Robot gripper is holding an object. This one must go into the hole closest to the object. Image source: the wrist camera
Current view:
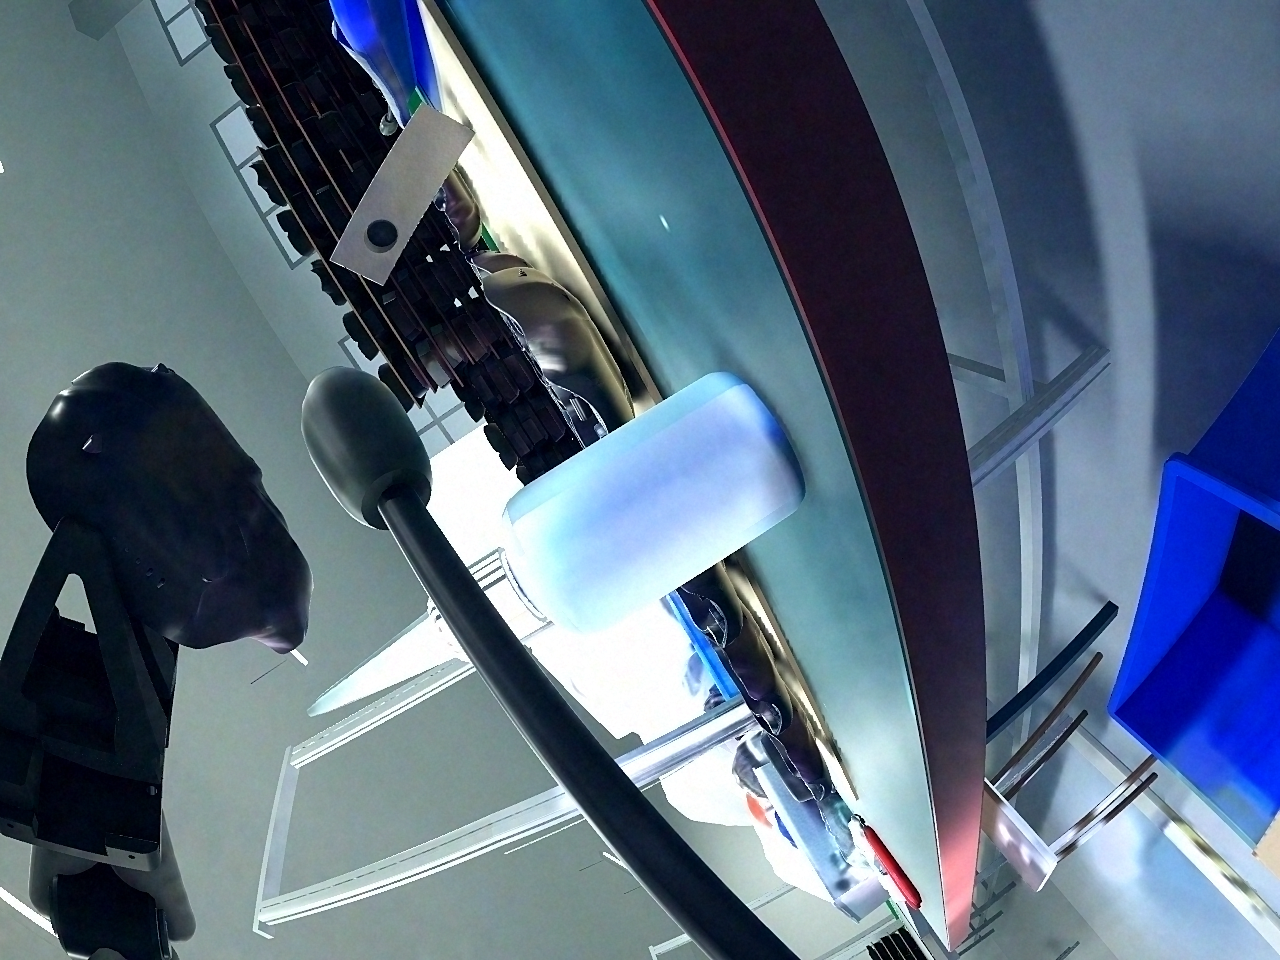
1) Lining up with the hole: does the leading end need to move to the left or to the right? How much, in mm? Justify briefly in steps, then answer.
Leading end at (335, 393), hole at (380, 236)
Gap along the axis ≈ 182.5 mm
Pushed straight in, it lands at (385, 232)
Its miss has a component of 4.9 px to the right
Scale that way ≈ 2.2 px/mm
Offset = 4.9 / 2.2 = 2.2 mm
Answer: Left, 2.2 mm

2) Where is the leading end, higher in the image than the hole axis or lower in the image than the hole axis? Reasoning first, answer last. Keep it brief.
Leading end at (335, 393), hole at (380, 236)
Gap along the axis ≈ 182.5 mm
Pushed straight in, it lands at (385, 232)
Its miss has a component of 3.2 px toward the top of the picture
Scale that way ≈ 2.15 px/mm
Offset = 3.2 / 2.15 = 1.5 mm
Answer: Higher

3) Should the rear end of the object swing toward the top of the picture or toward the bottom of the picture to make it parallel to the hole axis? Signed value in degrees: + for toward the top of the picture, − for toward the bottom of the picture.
10

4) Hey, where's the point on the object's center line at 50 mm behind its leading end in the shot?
(481, 651)

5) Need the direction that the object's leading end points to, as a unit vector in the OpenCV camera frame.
[-0.62, -0.58, 0.53]

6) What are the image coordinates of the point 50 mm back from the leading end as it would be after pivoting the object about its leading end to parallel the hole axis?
(293, 651)

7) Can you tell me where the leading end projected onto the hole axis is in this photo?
(324, 405)
